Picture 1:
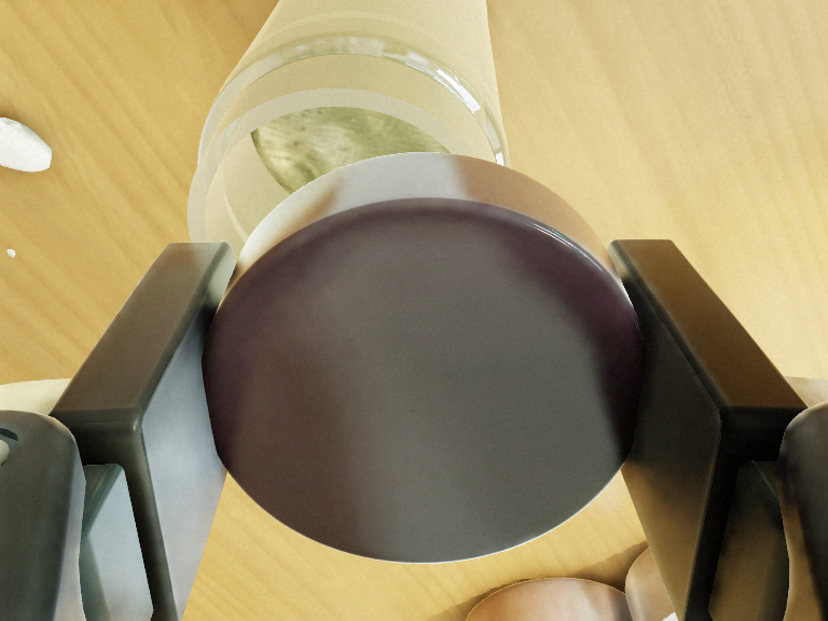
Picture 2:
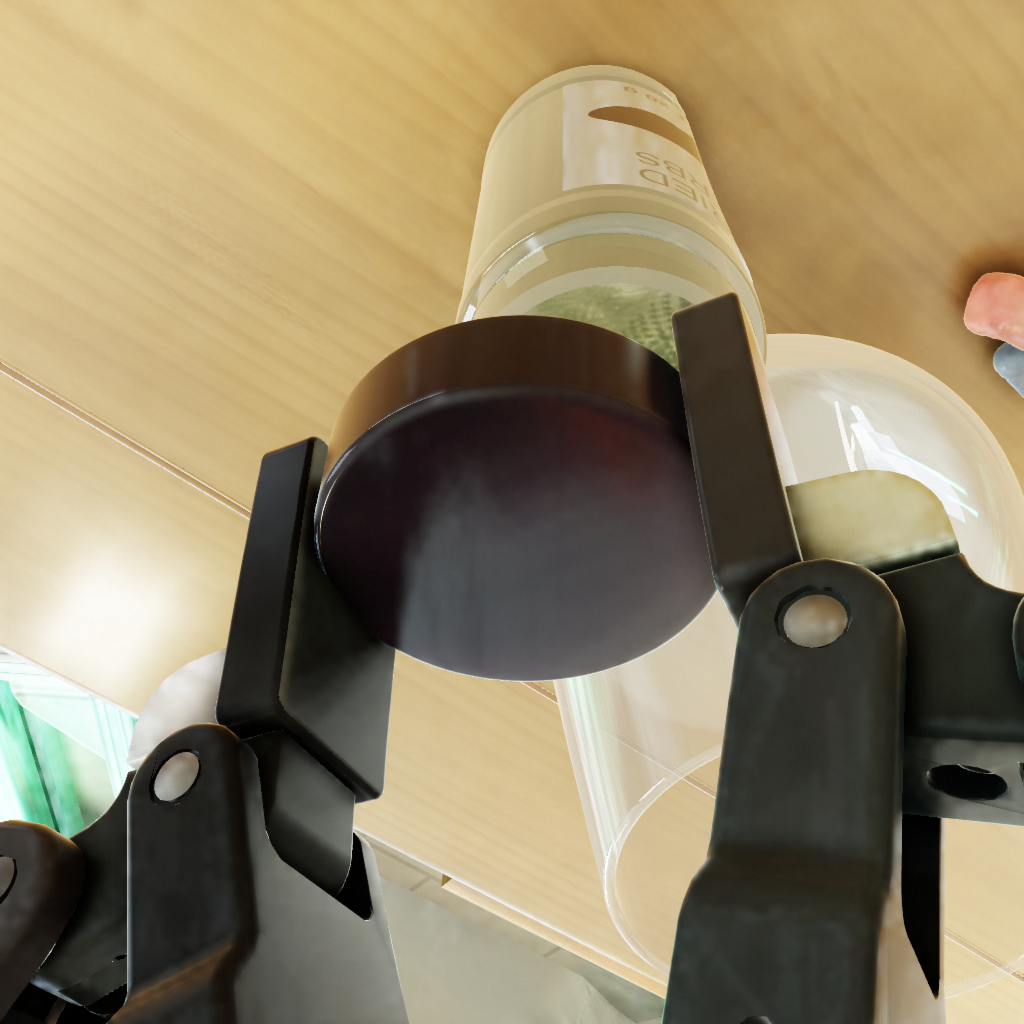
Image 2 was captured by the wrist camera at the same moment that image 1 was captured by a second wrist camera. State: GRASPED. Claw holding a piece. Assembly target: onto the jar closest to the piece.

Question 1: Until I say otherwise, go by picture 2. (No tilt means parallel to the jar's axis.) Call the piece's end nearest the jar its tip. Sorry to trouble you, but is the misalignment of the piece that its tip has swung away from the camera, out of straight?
No

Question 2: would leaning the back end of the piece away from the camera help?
no

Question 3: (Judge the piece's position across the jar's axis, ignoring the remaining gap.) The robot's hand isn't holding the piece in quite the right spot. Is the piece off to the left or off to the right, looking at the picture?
It's off to the left.
